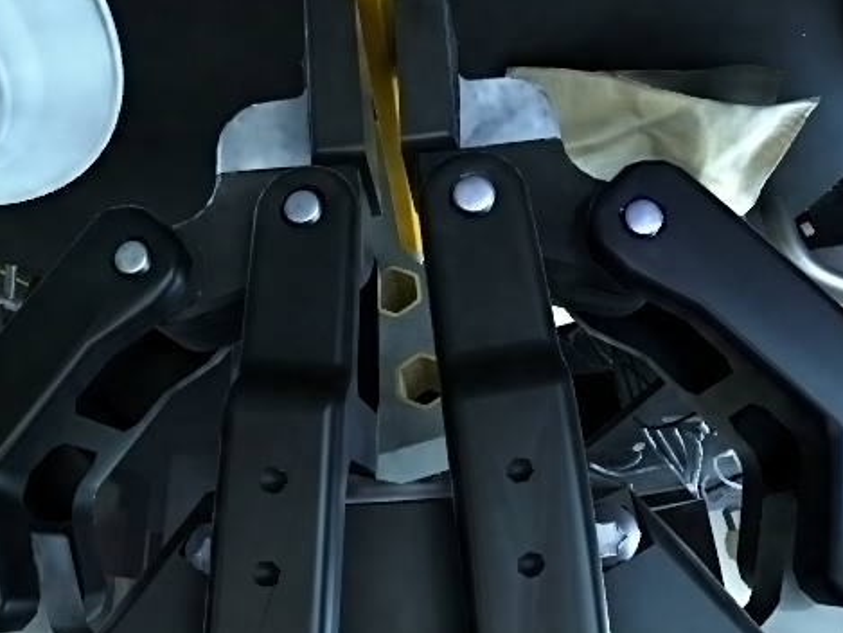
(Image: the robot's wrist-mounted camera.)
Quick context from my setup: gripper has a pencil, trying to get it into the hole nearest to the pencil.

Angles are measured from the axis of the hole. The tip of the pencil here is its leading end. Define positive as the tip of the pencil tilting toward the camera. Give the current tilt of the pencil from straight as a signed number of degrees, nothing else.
-3
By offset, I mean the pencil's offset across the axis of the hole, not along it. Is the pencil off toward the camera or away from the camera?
away from the camera
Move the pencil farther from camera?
No
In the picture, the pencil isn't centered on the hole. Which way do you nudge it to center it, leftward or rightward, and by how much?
Leftward, 7.6 mm
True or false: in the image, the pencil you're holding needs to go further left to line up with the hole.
True
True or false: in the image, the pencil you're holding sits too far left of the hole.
False
